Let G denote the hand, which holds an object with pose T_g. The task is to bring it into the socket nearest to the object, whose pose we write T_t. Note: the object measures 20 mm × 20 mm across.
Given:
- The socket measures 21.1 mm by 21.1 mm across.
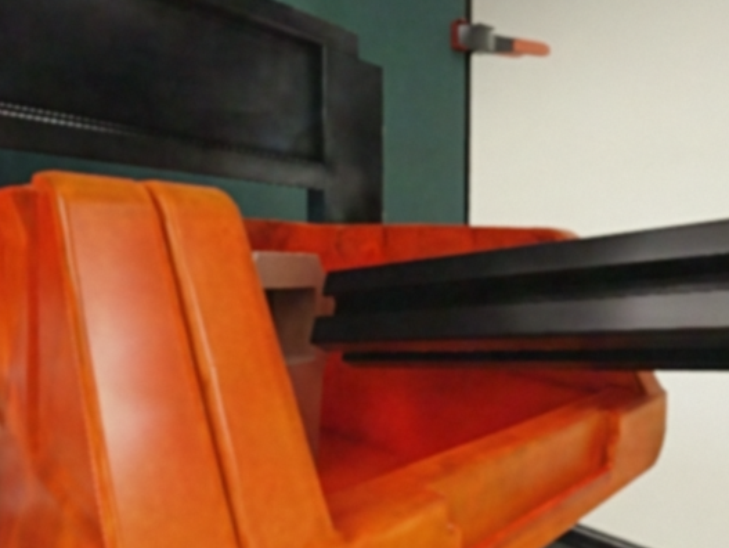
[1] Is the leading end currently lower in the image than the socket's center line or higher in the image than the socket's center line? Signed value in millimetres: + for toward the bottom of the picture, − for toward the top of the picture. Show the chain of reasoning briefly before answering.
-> Leading end at (342, 320), socket at (289, 326)
Gap along the axis ≈ 14.8 mm
Pushed straight in, it lands at (300, 317)
Its miss has a component of 10.1 px toward the top of the picture
Scale that way ≈ 3.65 px/mm
Offset = 10.1 / 3.65 = 2.8 mm
Answer: -2.8

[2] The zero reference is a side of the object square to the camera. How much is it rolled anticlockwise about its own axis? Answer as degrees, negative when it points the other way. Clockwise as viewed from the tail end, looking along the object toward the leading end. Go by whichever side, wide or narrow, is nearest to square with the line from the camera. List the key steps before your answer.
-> Across its leading end, its midline runs from (333, 356) to (350, 286)
Square to the camera, that would run from (344, 358) to (340, 282)
So it's rolled about 25° clockwise
Answer: -25

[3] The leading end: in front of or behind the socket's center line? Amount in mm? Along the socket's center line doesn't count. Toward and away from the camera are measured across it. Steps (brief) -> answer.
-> Leading end at (342, 320), socket at (289, 326)
Gap along the axis ≈ 14.8 mm
Pushed straight in, it lands at (300, 317)
Its miss has a component of 10.3 px away from the viewer
Scale that way ≈ 2.56 px/mm
Offset = 10.3 / 2.56 = 4.0 mm
Answer: behind, 4.0 mm

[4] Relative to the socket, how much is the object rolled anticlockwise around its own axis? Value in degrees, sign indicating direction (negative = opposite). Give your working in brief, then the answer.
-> Across its leading end, its midline runs from (333, 356) to (350, 286)
Matched to the socket, that would run from (344, 358) to (339, 282)
So it's rolled about 27° clockwise
Answer: -27

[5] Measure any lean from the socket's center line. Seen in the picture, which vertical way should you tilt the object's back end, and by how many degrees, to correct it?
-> Down, 6°

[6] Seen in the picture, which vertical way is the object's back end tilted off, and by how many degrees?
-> Up, 6°

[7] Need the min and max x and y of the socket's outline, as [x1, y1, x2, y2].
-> [259, 286, 316, 370]

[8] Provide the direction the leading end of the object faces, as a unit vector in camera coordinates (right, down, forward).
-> [-0.80, 0.09, 0.59]

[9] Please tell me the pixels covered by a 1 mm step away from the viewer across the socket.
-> 2.6

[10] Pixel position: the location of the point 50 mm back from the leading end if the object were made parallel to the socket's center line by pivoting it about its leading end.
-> (530, 335)
